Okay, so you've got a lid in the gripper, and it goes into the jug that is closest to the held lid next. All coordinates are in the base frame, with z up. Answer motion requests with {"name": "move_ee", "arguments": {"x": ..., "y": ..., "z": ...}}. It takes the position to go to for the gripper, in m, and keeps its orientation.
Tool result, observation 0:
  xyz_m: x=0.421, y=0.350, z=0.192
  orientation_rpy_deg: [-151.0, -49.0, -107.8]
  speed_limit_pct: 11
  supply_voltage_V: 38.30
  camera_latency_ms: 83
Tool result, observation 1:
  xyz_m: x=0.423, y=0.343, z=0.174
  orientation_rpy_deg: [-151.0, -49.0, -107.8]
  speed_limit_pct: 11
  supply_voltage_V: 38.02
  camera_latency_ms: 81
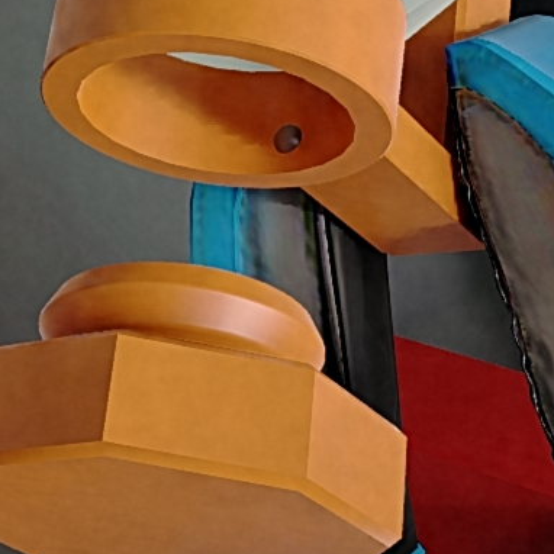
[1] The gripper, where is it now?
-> x=0.423, y=0.343, z=0.174
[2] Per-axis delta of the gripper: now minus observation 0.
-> x=0.002, y=-0.007, z=-0.018
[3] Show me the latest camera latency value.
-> 81 ms
